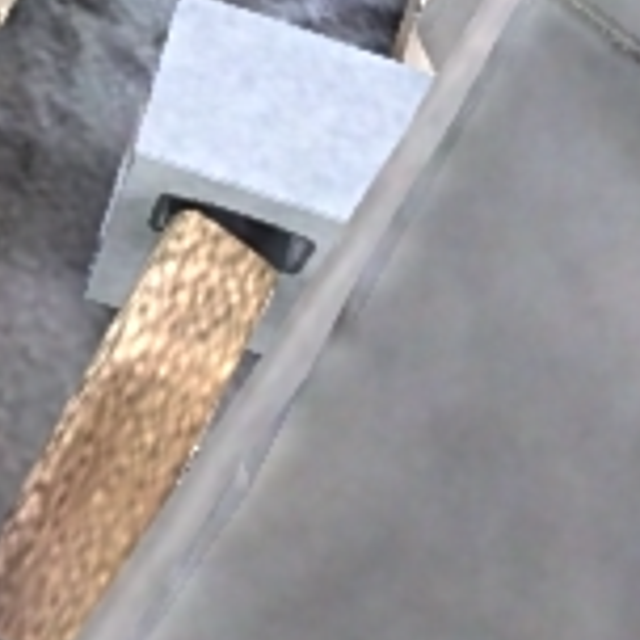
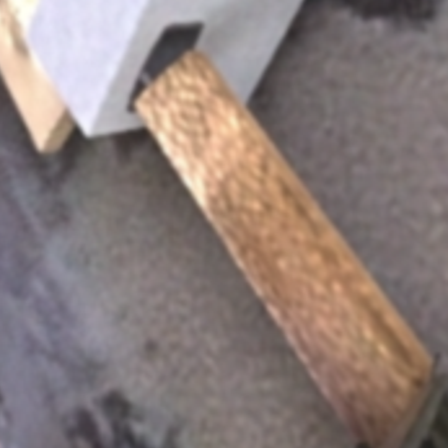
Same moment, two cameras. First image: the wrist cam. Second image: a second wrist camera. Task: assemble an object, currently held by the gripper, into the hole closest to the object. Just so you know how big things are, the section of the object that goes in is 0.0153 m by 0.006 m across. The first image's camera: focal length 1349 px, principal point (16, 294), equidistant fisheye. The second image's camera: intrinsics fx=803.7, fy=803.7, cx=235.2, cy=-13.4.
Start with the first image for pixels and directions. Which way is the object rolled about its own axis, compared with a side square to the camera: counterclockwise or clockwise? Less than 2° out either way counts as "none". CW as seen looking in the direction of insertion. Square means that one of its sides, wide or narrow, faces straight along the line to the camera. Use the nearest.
clockwise
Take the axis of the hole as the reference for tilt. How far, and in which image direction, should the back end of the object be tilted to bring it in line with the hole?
12.1° to the right
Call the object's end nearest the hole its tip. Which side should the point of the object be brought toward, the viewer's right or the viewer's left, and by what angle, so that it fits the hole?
The viewer's left, 12.1°
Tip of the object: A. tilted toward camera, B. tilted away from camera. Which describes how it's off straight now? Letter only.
A
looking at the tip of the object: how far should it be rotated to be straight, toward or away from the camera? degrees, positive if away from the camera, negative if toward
+7.0°
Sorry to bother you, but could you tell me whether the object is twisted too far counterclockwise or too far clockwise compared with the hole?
Clockwise
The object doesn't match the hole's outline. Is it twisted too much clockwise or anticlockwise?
clockwise
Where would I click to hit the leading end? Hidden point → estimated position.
(227, 245)
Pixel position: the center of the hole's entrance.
(231, 233)
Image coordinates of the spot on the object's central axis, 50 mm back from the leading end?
(40, 601)
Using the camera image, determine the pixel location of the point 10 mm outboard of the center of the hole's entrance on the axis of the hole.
(215, 300)
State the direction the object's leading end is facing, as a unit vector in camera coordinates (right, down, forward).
[0.47, -0.82, 0.32]
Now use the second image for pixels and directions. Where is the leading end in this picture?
(167, 77)
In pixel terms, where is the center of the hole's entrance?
(163, 68)
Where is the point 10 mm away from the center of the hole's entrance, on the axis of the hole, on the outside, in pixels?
(192, 107)
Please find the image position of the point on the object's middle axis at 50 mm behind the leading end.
(345, 331)
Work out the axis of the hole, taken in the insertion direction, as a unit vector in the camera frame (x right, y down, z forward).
[-0.56, -0.60, 0.57]
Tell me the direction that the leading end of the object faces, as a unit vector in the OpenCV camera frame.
[-0.57, -0.73, 0.37]
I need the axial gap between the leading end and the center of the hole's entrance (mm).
2.0 mm
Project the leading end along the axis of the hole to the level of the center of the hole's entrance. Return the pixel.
(161, 69)
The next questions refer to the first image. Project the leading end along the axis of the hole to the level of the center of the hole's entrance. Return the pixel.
(230, 232)
